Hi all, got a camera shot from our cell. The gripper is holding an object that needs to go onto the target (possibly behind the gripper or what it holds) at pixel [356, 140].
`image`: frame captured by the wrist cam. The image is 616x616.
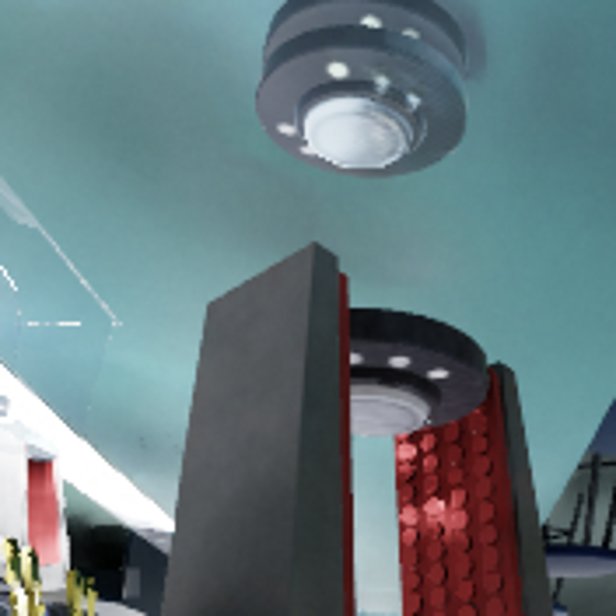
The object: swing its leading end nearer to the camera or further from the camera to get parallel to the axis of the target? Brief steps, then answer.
If it were straight, the object would be seen about 68° from end-on
It's seen about 65° from end-on
Its back end leans 68 - 65 = 3° nearer to the camera, so its leading end points further from the camera
Answer: Nearer
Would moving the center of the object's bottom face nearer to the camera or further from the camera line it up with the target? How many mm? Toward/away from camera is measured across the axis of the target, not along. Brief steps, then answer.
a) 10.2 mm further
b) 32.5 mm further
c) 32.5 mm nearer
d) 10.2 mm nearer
Leading end at [372, 360], target at [356, 140]
Gap along the axis ≈ 34.6 mm
Pushed straight on, it lands at [391, 179]
Its miss has a component of 34.2 px further from the camera
Scale that way ≈ 3.34 px/mm
Offset = 34.2 / 3.34 = 10.2 mm
Answer: d
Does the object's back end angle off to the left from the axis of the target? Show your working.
Leading end at [372, 360]
10 mm back along its center line: [369, 419]
If it were straight, that would be at [366, 420]
The difference has a component of 2.6 px to the right
At about 6.51 px/mm, that's 2.6 / 6.51 = 0.4 mm
Its back end leans asin(0.4 / 10) = 2° that way, so its leading end points to the left
Answer: No
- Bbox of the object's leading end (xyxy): [258, 306, 487, 404]
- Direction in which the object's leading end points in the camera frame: [0.05, -0.86, 0.51]
